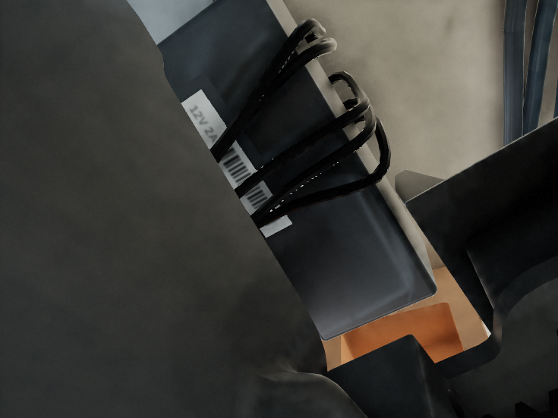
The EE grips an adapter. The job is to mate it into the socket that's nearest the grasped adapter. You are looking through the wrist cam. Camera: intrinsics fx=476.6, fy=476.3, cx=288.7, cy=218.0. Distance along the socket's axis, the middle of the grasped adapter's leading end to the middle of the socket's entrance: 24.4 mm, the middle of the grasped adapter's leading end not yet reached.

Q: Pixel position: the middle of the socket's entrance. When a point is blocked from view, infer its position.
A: (398, 347)
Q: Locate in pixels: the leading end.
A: (376, 292)
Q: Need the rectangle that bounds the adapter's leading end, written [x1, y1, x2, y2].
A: [322, 243, 440, 345]
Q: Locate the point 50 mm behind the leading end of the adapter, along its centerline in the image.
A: (290, 157)
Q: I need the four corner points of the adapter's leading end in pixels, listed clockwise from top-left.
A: (327, 289), (425, 243), (440, 295), (322, 345)
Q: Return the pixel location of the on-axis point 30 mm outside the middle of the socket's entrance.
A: (370, 278)
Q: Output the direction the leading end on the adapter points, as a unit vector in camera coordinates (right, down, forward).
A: [0.54, 0.79, 0.29]
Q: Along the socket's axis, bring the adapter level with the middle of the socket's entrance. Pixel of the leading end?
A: (398, 347)
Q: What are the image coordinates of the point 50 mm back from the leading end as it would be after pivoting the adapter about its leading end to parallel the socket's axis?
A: (320, 149)
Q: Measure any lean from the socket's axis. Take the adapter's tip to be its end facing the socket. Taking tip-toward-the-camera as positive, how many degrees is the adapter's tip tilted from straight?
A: 7.4 degrees
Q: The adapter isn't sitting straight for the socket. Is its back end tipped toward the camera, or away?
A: Away
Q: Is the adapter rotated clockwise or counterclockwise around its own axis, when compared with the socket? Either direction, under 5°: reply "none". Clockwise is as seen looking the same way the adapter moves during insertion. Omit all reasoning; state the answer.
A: none
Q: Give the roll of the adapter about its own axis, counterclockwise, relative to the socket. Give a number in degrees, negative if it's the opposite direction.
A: +0.3
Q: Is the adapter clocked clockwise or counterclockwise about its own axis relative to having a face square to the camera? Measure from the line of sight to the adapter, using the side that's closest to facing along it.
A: clockwise
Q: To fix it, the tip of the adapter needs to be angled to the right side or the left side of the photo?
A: It needs to be angled to the left side.
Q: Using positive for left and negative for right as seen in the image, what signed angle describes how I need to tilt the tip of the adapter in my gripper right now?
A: 10.0°
